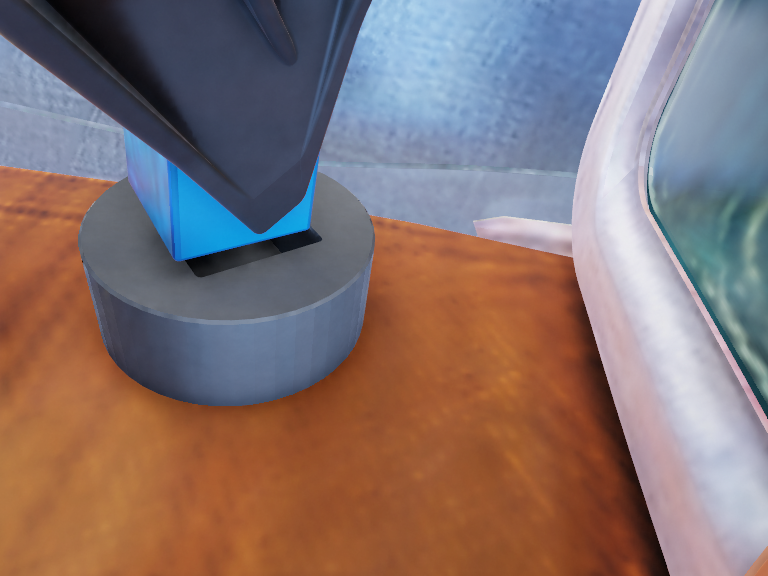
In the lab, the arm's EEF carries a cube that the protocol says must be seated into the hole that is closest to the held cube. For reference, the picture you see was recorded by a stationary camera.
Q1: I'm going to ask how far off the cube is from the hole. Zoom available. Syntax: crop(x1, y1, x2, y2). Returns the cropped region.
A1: crop(40, 140, 400, 500)
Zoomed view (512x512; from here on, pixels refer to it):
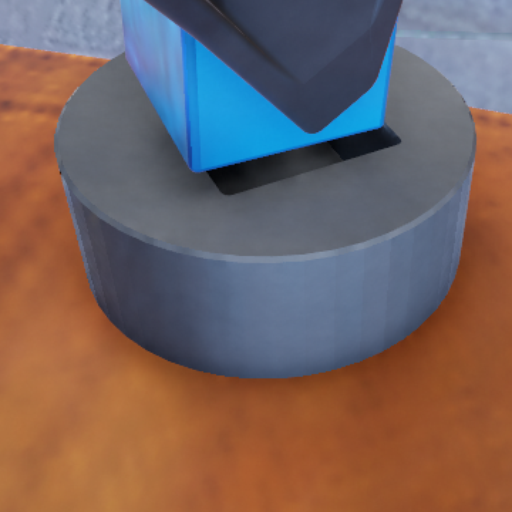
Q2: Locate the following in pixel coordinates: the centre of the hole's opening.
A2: (276, 117)
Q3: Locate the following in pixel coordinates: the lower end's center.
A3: (254, 93)
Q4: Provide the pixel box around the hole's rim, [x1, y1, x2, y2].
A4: [150, 54, 404, 197]
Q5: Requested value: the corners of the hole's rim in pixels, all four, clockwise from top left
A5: (150, 92), (319, 54), (404, 142), (223, 197)
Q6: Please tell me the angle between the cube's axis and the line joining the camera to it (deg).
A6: 53 deg
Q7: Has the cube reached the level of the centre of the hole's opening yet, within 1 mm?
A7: No
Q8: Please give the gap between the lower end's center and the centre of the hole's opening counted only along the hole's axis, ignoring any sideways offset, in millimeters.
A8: 7.8 mm
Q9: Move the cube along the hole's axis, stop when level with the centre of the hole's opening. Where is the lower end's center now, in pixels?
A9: (257, 134)
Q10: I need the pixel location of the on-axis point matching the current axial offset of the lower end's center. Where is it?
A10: (275, 76)
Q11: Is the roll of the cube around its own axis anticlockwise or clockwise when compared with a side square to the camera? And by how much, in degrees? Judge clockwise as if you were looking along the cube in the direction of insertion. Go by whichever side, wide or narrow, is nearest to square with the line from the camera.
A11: Anticlockwise, 22 deg
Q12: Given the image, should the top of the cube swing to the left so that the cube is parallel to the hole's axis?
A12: Yes
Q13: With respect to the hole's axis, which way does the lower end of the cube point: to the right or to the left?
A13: Left
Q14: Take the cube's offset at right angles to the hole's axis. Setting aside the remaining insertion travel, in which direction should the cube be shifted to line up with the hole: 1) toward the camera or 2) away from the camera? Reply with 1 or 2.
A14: 2
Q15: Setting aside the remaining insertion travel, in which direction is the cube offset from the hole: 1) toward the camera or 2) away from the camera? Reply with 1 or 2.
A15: 1
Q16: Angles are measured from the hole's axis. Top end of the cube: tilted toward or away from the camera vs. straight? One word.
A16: toward
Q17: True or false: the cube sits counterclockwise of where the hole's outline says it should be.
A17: False.
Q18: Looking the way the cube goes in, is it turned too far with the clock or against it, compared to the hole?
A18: With it
